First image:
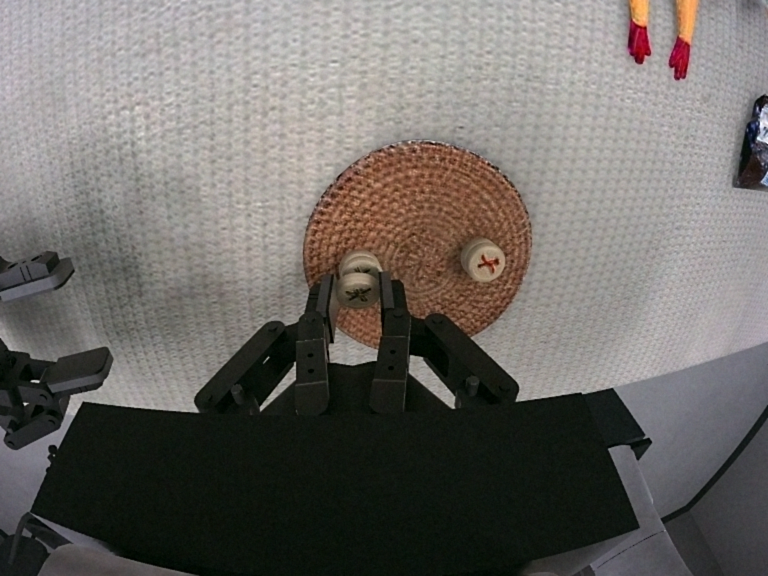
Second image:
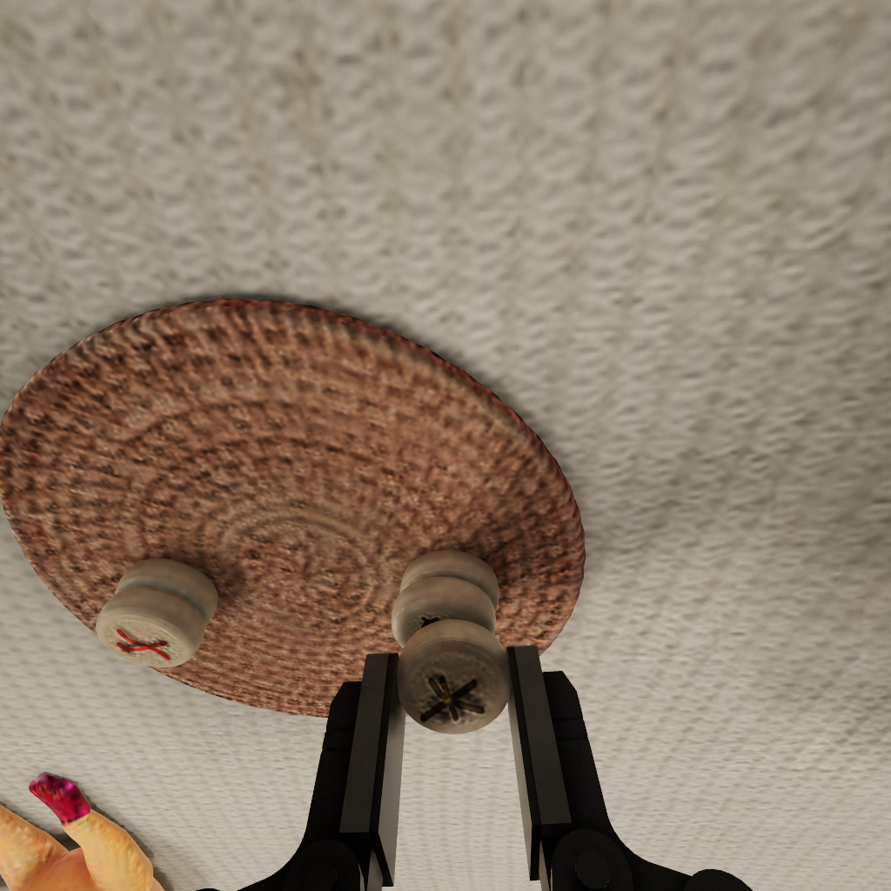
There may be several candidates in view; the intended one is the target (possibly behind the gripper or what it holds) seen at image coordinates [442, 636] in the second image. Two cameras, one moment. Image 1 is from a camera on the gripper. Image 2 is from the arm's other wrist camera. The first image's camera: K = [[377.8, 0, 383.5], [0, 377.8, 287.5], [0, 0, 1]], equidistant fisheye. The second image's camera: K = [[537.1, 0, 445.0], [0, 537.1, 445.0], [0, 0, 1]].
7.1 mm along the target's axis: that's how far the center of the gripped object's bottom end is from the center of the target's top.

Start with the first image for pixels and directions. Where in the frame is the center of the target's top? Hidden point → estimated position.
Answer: (362, 280)
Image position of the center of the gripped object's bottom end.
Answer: (357, 285)
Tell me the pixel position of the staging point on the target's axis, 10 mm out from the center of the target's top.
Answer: (363, 288)
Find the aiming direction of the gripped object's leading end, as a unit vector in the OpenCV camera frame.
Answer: [-0.05, -0.78, 0.62]
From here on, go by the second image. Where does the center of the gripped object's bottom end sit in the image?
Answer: (453, 664)
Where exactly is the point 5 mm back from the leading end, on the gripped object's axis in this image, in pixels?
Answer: (453, 678)
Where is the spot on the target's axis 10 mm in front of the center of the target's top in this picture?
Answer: (440, 673)
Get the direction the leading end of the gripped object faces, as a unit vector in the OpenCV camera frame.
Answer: [0.01, -0.26, 0.97]
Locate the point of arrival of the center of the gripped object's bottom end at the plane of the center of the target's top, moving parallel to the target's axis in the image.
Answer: (454, 637)
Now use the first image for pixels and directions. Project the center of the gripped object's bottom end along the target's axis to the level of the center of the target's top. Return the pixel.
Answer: (357, 279)
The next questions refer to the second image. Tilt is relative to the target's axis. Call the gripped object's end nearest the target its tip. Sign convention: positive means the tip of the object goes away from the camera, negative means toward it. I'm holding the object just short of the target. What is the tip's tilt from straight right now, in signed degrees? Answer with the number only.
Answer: 21
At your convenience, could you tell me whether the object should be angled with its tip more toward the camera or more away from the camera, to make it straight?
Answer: Toward
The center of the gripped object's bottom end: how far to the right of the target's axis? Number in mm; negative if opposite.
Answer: 3.0
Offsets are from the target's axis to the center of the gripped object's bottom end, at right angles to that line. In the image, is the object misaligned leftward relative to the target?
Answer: No
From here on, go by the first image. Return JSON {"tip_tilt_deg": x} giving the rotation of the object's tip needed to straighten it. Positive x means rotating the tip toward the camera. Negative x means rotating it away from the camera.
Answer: {"tip_tilt_deg": -21}
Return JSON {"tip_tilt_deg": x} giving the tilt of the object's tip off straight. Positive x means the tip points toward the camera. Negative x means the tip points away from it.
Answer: {"tip_tilt_deg": 21}
